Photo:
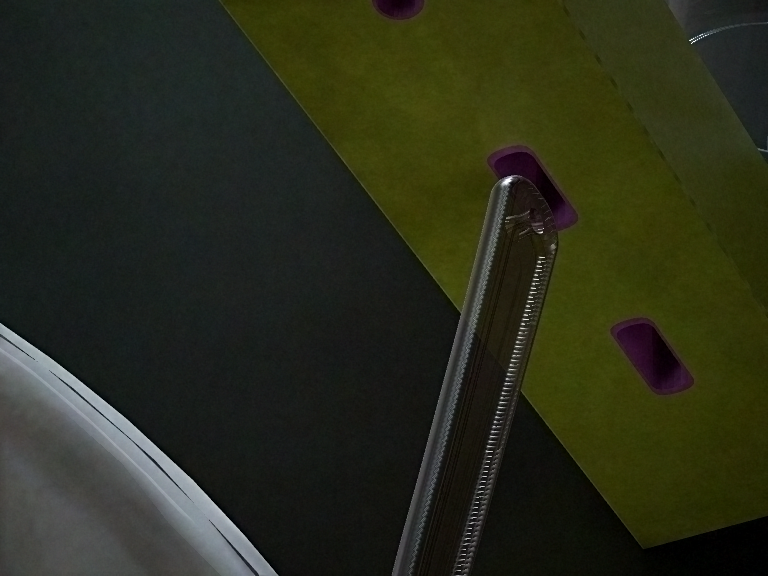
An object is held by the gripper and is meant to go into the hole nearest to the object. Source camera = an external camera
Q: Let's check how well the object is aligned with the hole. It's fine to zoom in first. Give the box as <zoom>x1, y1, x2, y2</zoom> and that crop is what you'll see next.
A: <zoom>310, 20, 750, 460</zoom>
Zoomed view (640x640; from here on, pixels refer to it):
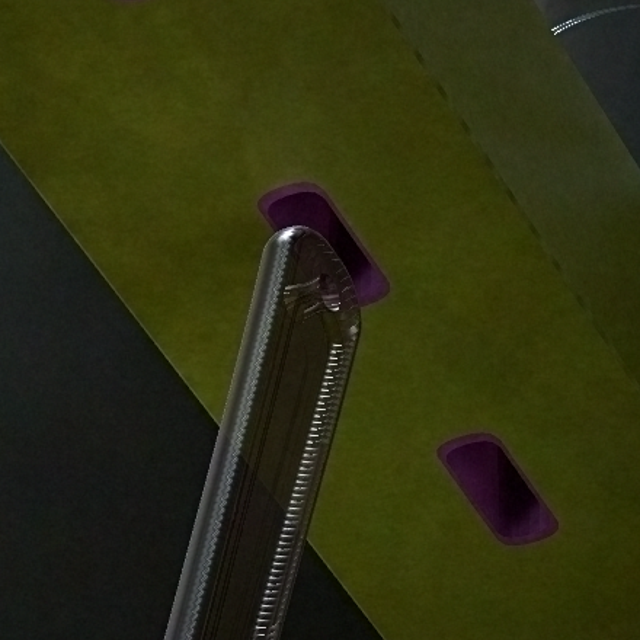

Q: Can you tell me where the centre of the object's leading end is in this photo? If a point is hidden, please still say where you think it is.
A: (321, 255)

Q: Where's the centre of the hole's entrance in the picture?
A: (324, 246)

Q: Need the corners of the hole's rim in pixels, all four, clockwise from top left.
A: (260, 204), (315, 186), (387, 288), (333, 305)

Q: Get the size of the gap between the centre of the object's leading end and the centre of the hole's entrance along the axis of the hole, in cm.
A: 0.21 cm

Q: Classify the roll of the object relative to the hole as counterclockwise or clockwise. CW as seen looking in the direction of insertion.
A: counterclockwise

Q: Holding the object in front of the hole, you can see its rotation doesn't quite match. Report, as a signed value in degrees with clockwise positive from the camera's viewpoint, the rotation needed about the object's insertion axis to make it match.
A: +4 degrees

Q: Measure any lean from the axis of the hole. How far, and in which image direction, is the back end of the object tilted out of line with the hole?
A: 8° to the left

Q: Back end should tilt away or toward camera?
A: away

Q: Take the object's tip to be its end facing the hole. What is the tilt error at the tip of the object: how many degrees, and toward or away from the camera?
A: 6° away from the camera
